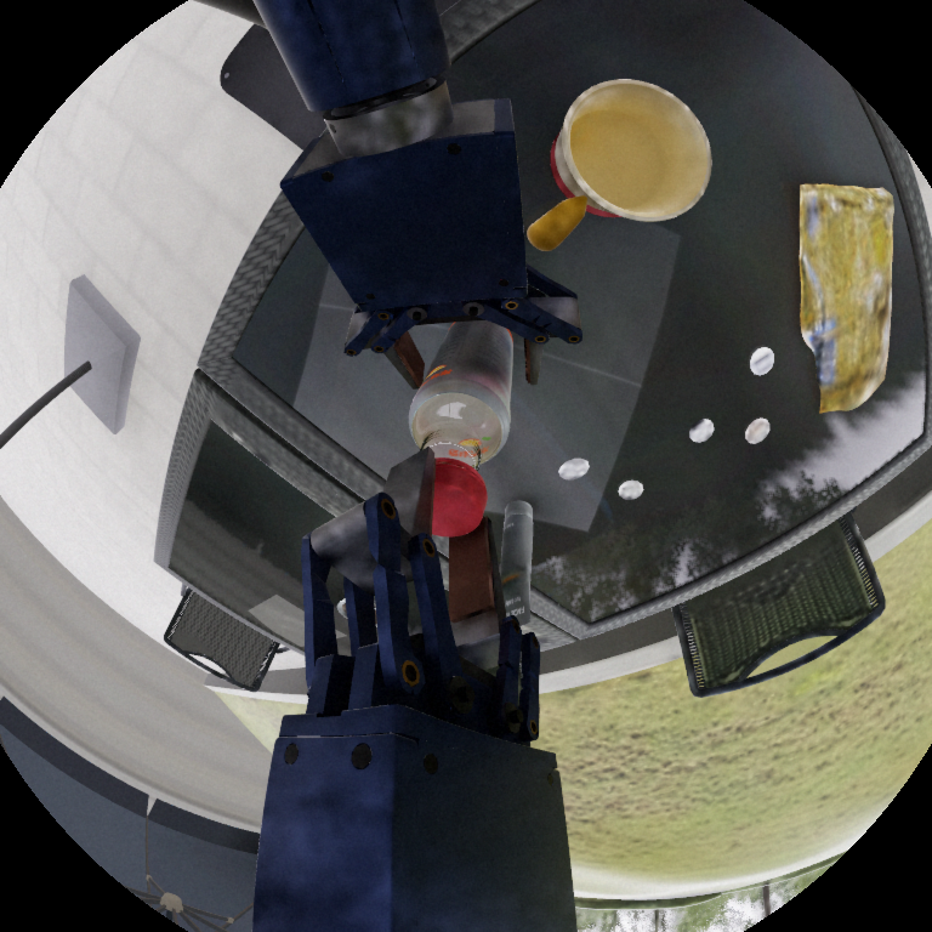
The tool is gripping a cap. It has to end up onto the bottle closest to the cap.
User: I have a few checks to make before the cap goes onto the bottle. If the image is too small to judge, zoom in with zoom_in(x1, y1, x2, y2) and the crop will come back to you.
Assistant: zoom_in(380, 400, 520, 540)
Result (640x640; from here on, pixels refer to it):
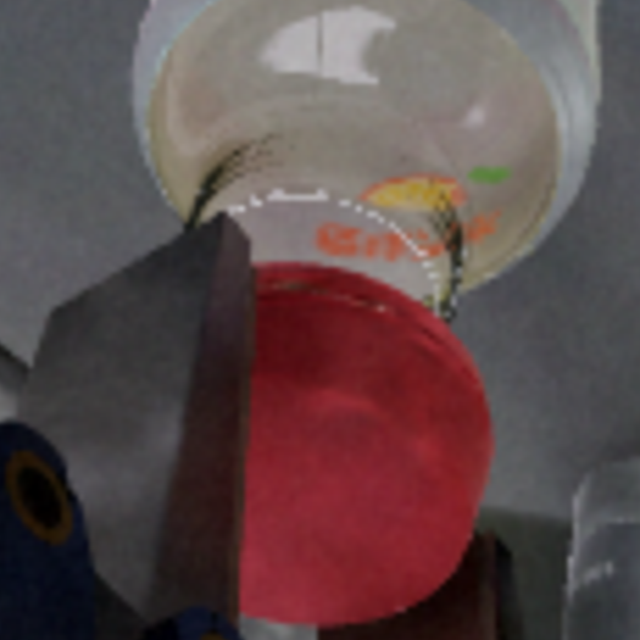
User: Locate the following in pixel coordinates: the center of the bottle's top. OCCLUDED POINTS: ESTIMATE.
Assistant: (313, 298)
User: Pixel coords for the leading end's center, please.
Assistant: (312, 390)
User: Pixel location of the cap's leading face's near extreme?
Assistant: (344, 260)
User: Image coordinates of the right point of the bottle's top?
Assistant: (445, 330)
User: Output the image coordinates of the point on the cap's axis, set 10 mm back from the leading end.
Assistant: (296, 458)
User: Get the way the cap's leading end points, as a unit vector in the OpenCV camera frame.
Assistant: [0.12, -0.65, 0.75]
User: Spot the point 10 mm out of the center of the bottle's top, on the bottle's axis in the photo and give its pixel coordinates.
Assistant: (297, 358)
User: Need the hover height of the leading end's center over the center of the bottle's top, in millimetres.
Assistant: 11.5
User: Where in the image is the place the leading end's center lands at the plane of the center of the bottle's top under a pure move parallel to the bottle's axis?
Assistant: (328, 320)
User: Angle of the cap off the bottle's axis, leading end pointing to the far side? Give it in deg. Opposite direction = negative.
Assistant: -1
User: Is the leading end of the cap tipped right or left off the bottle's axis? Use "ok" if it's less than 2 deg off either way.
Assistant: ok
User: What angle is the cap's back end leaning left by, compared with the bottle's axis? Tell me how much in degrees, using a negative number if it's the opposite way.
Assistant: 0
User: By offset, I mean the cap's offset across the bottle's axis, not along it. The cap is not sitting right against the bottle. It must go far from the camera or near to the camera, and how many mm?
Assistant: Near to the camera, by 2.6 mm.
